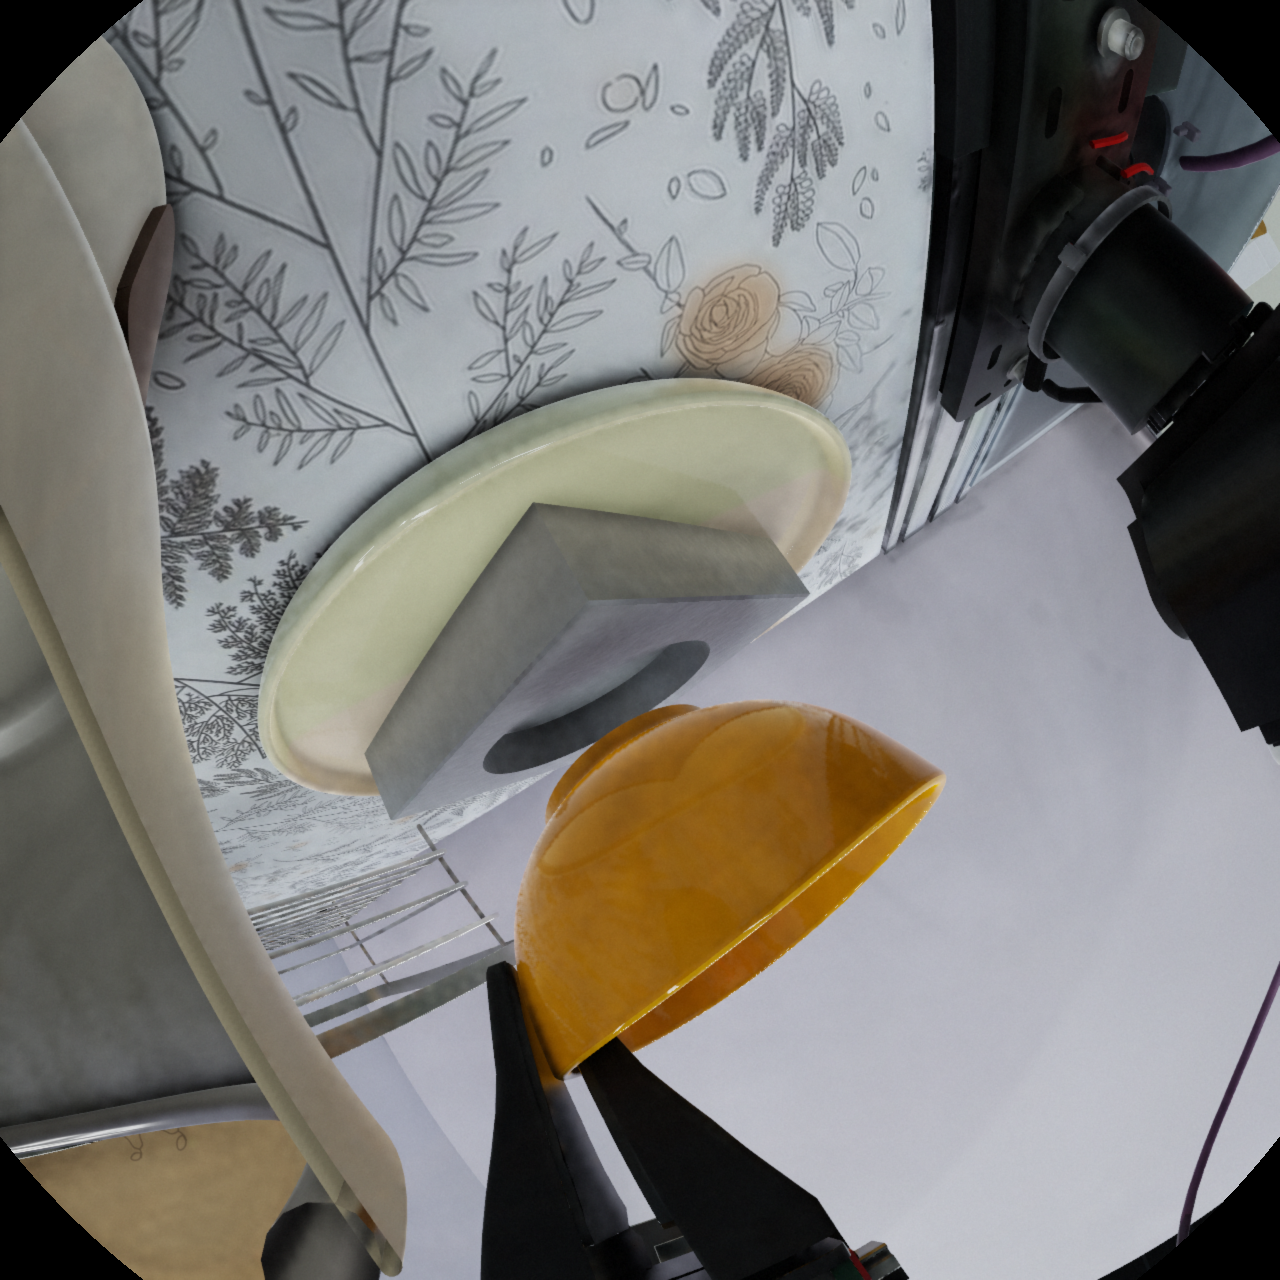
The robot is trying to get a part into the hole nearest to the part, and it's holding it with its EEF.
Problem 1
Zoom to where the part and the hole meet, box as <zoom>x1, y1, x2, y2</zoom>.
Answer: <zoom>240, 300, 920, 980</zoom>
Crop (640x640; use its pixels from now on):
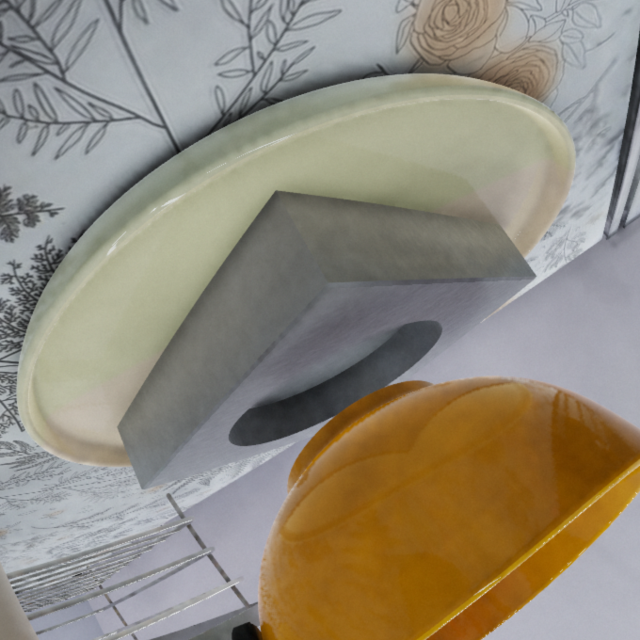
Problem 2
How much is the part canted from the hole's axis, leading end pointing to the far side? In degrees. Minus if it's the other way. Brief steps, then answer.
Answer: If it were straight, the part would be seen about 85° from end-on
It's seen about 63° from end-on
Its back end leans 85 - 63 = 22° to the near side, so its leading end points to the far side
So: 22
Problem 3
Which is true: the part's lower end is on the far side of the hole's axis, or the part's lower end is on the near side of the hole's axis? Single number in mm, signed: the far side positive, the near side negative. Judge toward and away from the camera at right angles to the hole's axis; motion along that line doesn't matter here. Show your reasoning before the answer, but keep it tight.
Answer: Leading end at (369, 450), hole at (338, 389)
Gap along the axis ≈ 26.9 mm
Pushed straight in, it lands at (325, 370)
Its miss has a component of 22.0 px to the near side
Scale that way ≈ 0.74 px/mm
Offset = 22.0 / 0.74 = 29.7 mm
So: -29.7
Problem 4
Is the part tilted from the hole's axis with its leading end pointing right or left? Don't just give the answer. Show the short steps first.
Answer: Leading end at (369, 450)
50 mm back along its center line: (479, 587)
If it were straight, that would be at (456, 598)
The difference has a component of 24.0 px right
At about 3.77 px/mm, that's 24.0 / 3.77 = 6.4 mm
Its back end leans asin(6.4 / 50) = 7° that way, so its leading end points left
So: left
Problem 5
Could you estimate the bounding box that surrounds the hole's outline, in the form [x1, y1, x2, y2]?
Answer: [228, 320, 441, 446]
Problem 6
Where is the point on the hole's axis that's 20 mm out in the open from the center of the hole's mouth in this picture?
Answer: (366, 438)
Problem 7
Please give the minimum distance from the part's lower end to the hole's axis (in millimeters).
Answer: 29.8
